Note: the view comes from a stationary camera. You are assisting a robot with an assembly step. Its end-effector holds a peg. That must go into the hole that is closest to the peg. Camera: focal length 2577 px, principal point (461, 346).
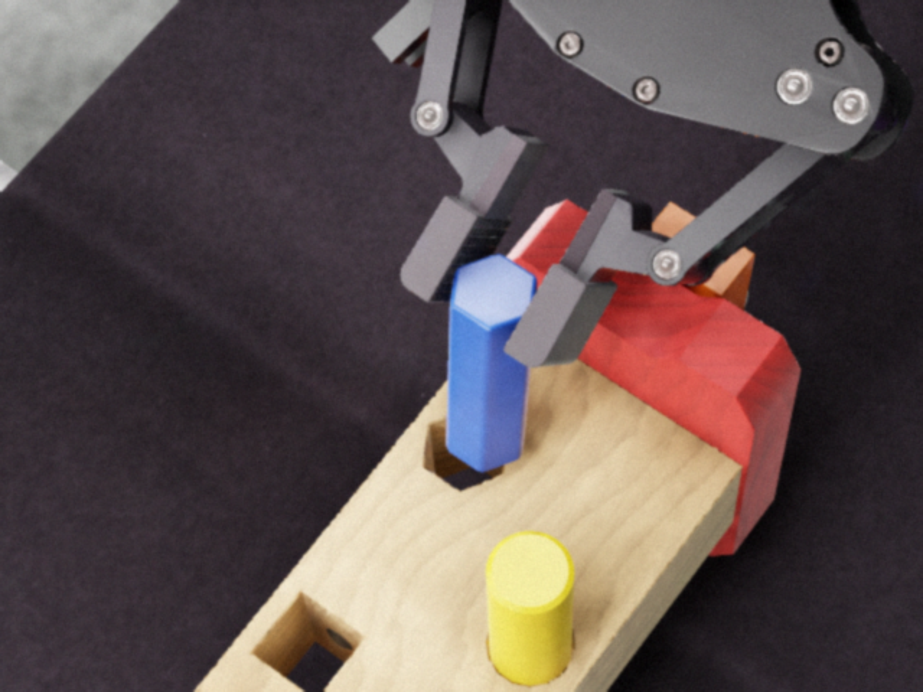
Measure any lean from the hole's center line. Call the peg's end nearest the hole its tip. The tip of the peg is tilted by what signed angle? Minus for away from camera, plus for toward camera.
+5°
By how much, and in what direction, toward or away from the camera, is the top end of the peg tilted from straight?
5° away from the camera
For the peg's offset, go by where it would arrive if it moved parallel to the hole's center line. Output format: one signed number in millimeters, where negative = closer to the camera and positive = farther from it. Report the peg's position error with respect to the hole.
1.2
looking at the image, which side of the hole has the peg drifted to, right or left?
right
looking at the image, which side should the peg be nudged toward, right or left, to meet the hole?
left
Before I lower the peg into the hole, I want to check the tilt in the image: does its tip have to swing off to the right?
Yes
